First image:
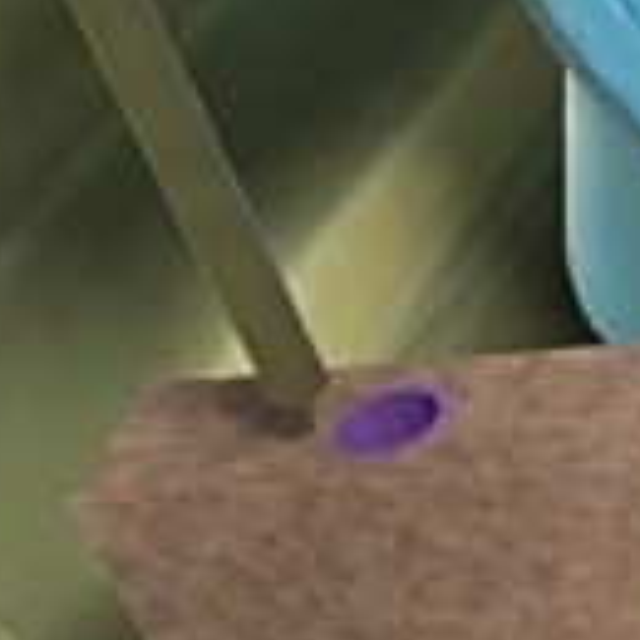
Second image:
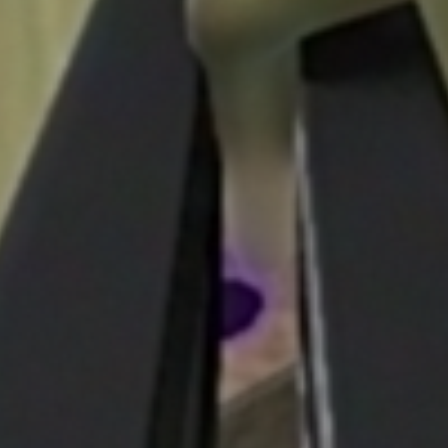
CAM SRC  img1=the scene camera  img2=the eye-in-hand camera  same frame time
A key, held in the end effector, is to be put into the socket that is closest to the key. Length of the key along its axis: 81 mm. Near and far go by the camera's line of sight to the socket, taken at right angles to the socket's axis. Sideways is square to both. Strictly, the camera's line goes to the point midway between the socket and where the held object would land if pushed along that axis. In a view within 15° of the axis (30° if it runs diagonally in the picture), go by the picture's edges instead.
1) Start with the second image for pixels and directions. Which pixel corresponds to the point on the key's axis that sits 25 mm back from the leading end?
(262, 189)
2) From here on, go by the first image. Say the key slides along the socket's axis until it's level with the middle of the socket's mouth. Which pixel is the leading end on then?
(320, 435)
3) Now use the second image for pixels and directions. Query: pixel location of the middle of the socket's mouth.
(217, 295)
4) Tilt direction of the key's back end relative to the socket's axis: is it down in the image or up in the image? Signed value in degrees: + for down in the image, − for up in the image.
-2.4
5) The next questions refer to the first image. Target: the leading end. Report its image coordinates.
(300, 388)
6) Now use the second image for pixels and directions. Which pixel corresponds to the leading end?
(264, 244)
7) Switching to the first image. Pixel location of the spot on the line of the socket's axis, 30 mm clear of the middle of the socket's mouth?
(225, 26)
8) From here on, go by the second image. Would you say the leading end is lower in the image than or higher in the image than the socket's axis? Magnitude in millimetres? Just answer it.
3.5 mm higher
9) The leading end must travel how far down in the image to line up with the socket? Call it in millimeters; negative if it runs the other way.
3.5
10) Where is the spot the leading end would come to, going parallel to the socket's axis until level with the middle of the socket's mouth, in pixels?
(265, 249)
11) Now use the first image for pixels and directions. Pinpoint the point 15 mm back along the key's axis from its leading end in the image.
(208, 204)
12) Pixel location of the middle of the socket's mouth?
(389, 421)
